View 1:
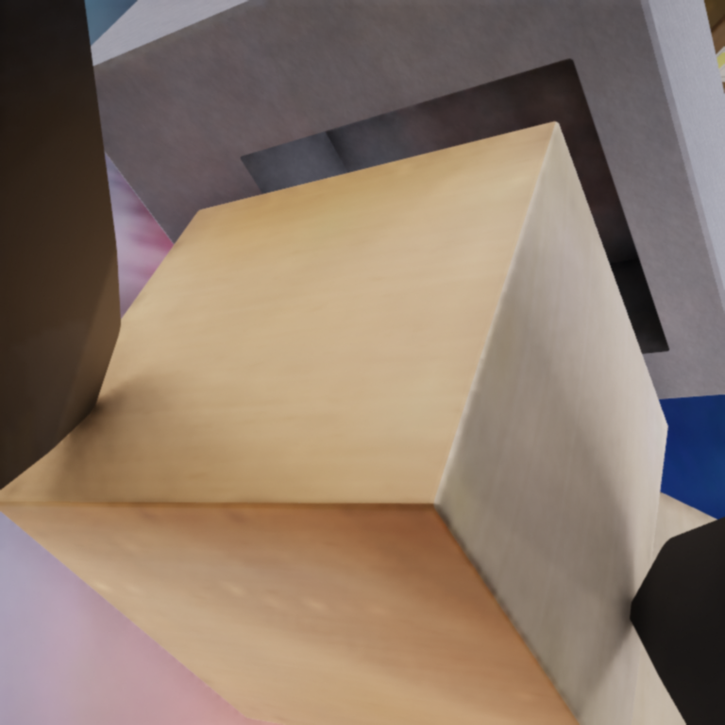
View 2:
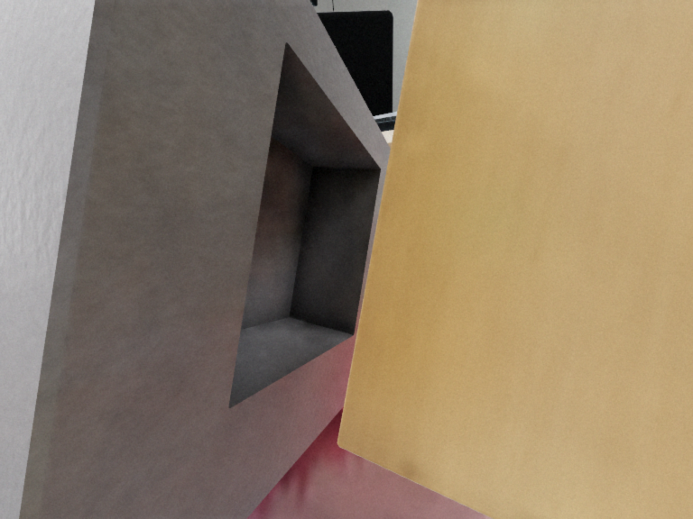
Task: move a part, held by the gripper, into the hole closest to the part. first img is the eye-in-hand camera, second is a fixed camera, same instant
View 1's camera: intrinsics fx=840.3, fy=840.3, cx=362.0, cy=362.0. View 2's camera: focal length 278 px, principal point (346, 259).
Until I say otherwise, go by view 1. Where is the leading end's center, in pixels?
(435, 318)
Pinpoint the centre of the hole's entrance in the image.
(456, 254)
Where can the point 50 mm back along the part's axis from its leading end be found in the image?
(328, 597)
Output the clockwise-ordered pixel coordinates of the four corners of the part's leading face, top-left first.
(197, 209), (558, 118), (669, 426), (360, 439)
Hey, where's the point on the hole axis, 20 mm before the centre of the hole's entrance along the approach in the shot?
(428, 332)
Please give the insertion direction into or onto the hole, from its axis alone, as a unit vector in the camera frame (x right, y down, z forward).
[0.30, -0.72, 0.62]
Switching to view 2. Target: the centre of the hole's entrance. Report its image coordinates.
(333, 244)
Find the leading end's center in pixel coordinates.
(412, 241)
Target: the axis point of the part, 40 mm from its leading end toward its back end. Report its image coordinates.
(649, 276)
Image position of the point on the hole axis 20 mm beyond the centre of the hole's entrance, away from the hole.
(409, 255)
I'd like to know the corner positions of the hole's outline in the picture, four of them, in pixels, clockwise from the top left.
(285, 40), (380, 169), (353, 335), (228, 409)
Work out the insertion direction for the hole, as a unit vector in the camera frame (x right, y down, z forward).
[-0.91, -0.15, 0.37]
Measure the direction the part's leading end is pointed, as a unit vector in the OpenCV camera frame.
[-0.91, -0.17, 0.37]
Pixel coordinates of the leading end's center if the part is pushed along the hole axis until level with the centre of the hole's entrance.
(329, 231)
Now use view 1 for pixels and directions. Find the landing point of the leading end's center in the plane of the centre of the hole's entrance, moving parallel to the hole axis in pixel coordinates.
(464, 236)
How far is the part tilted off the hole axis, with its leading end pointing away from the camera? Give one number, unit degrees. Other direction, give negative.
-1
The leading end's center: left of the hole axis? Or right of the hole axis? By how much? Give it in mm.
right, 0.2 mm
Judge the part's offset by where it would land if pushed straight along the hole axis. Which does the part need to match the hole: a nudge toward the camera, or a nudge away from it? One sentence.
It needs a nudge away from the camera.
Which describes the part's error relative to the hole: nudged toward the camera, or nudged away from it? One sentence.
It's nudged toward the camera.
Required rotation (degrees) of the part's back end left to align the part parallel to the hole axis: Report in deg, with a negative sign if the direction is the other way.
-1
